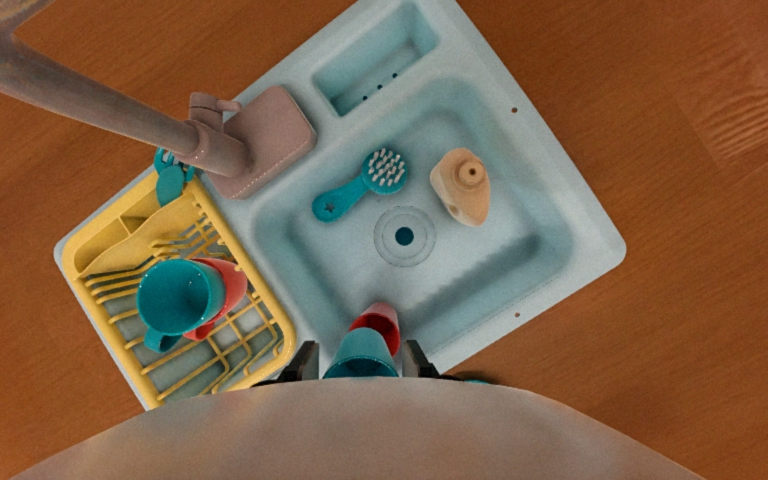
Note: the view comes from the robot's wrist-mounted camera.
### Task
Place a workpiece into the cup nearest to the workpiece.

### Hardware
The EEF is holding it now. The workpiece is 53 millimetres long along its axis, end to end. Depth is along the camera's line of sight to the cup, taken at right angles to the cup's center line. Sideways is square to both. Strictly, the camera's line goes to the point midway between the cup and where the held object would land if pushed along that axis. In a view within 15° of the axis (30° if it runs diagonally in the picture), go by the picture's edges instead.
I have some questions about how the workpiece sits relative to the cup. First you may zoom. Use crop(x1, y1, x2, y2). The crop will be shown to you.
crop(320, 270, 450, 400)
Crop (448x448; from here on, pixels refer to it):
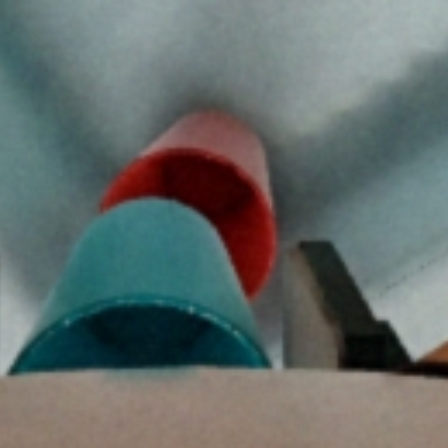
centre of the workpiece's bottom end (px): (149, 277)
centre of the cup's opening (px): (185, 237)
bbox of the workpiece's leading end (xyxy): [68, 197, 230, 356]
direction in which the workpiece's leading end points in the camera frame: [-0.05, -0.04, 1.00]
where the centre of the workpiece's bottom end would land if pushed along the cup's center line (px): (177, 209)
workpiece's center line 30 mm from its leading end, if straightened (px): (116, 357)
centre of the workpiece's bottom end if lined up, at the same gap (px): (158, 311)

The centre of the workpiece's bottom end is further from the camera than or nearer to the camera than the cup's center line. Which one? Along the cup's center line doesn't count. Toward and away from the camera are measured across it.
nearer

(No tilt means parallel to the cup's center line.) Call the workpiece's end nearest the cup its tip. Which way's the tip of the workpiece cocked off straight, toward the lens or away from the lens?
Away

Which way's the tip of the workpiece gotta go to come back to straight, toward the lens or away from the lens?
Toward

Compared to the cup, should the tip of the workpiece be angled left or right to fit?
Right.
